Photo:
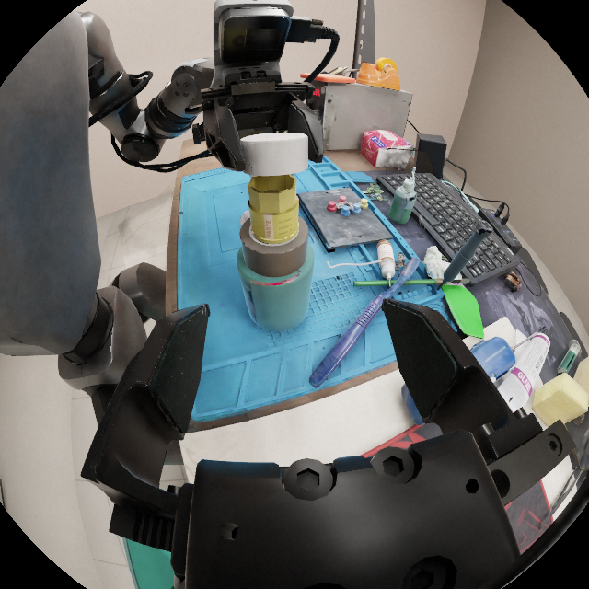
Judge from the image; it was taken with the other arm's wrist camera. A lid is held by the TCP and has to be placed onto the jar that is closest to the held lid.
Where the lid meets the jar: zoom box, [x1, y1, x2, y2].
[200, 110, 340, 250]
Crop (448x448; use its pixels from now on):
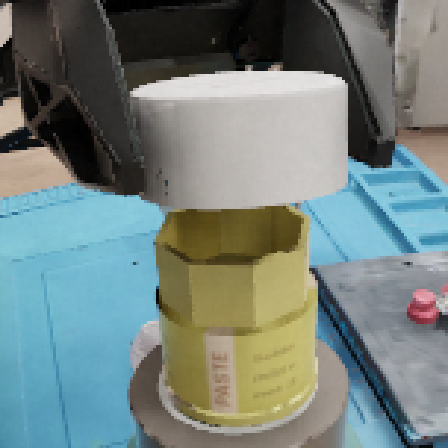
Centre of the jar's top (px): (233, 227)
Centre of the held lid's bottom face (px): (242, 182)
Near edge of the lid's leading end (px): (243, 208)
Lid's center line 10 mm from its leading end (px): (239, 124)
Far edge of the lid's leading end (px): (241, 161)
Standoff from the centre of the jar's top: 16 mm
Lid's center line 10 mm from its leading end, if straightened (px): (240, 127)
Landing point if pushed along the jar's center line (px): (244, 262)
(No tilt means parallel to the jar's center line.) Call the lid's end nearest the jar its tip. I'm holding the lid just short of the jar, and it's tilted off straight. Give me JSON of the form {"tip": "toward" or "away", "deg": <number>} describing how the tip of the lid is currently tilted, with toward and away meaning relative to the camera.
{"tip": "toward", "deg": 12}
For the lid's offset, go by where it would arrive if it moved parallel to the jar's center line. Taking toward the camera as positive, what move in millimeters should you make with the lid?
-14 mm
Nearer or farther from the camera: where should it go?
farther
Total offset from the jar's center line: 14 mm
